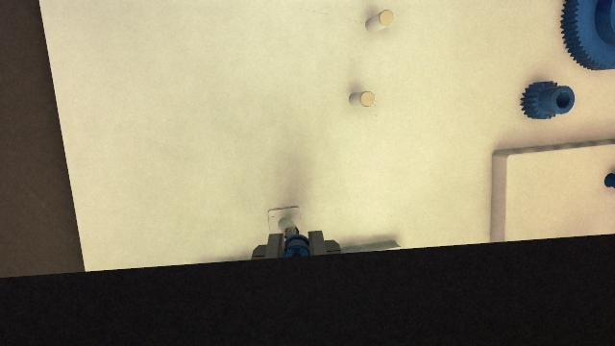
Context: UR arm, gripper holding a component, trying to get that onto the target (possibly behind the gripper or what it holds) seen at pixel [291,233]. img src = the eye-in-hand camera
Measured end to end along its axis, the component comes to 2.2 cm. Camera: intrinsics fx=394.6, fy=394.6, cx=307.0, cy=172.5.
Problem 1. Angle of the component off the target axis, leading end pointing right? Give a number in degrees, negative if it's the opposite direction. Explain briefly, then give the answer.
Leading end at (297, 246)
10 mm back along its center line: (297, 254)
If it were straight, that would be at (301, 254)
The difference has a component of 4.6 px left
At about 2.06 px/mm, that's 4.6 / 2.06 = 2.2 mm
Its tail end leans asin(2.2 / 10) = 13° that way, so its leading end points right
Answer: +13

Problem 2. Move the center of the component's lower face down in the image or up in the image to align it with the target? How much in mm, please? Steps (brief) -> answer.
Leading end at (297, 246), target at (291, 233)
Gap along the axis ≈ 3.1 mm
Pushed straight on, it lands at (296, 244)
Its miss has a component of 11.8 px down in the image
Scale that way ≈ 1.9 px/mm
Offset = 11.8 / 1.9 = 6.2 mm
Answer: 6.2 mm up

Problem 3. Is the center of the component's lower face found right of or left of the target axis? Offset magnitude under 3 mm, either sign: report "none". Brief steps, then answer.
Leading end at (297, 246), target at (291, 233)
Gap along the axis ≈ 3.1 mm
Pushed straight on, it lands at (296, 244)
Its miss has a component of 4.5 px right
Scale that way ≈ 1.95 px/mm
Offset = 4.5 / 1.95 = 2.3 mm
Answer: none
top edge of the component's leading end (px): (297, 233)
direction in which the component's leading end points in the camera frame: [-0.02, -0.19, 0.98]
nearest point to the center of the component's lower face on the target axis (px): (292, 235)
